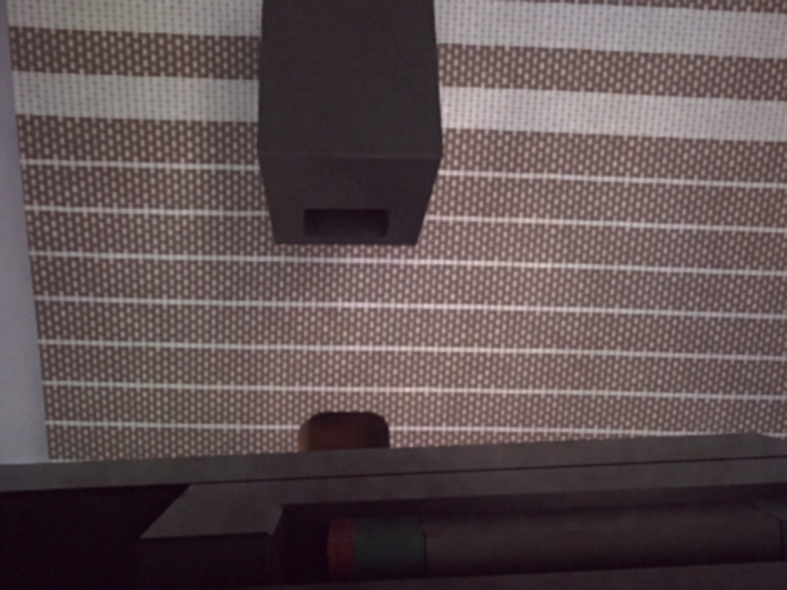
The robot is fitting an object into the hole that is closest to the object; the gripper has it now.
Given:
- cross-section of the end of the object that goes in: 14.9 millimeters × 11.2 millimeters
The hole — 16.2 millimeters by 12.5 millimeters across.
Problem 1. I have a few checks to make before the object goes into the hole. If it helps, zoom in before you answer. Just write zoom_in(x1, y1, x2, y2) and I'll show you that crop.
zoom_in(170, 100, 530, 460)
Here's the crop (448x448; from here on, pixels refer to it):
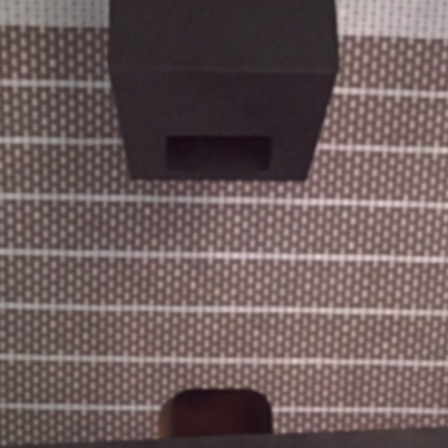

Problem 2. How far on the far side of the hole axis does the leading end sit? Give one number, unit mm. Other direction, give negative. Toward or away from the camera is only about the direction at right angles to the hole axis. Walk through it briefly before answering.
Leading end at (213, 392), hole at (218, 154)
Gap along the axis ≈ 34.2 mm
Pushed straight in, it lands at (212, 176)
Its miss has a component of 22.1 px further from the camera
Scale that way ≈ 2.68 px/mm
Offset = 22.1 / 2.68 = 8.2 mm
Answer: 8.2

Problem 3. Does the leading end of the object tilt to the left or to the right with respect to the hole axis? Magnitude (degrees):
Left, 1°

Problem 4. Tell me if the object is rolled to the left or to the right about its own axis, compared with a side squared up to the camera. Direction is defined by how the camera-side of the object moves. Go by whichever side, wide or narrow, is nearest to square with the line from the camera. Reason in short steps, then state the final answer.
Across its leading end, its midline runs from (166, 391) to (258, 393)
Square to the camera, that would run from (165, 394) to (261, 390)
So it's rolled about 17° to the right
Answer: Right

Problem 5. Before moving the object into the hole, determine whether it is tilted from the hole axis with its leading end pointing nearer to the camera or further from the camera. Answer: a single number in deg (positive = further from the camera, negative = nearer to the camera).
1

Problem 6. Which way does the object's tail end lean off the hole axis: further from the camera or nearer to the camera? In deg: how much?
Nearer, 1°

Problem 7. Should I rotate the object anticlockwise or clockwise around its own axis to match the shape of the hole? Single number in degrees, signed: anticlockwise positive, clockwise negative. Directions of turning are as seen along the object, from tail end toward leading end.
16

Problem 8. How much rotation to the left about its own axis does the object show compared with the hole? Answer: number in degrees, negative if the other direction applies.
-16

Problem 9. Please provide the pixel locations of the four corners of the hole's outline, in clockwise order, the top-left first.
(162, 135), (275, 136), (269, 171), (165, 171)

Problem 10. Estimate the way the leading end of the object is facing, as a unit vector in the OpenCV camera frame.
[-0.05, -0.94, 0.34]
